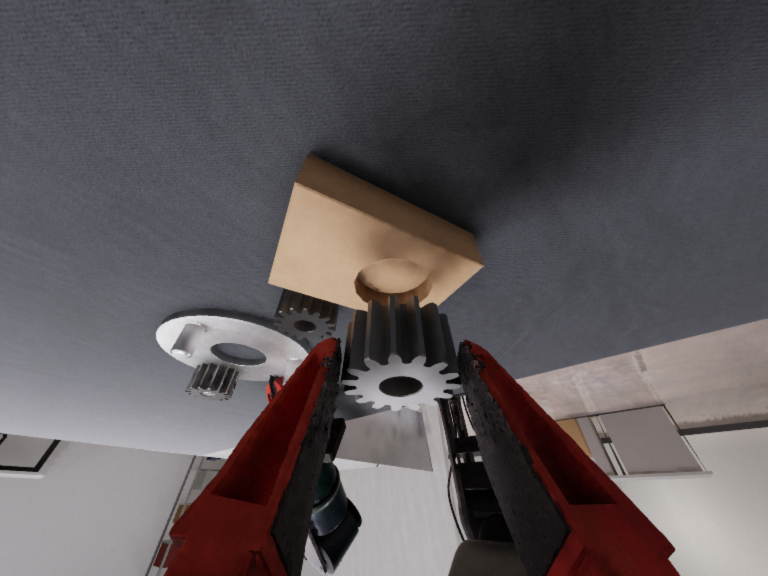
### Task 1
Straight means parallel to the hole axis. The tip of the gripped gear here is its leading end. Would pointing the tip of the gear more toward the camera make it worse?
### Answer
No
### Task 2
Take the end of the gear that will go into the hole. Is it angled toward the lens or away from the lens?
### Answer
Away from the lens
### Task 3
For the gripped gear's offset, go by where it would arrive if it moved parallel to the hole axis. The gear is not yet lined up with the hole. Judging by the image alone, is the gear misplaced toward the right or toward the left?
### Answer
Toward the right
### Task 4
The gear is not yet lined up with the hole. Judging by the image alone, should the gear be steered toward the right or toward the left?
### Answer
Toward the left
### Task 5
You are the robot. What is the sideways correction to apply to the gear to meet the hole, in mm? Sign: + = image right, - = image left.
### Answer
-1.9 mm
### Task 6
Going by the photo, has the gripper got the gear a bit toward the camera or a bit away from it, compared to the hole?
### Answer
A bit toward the camera, 14.9 mm.
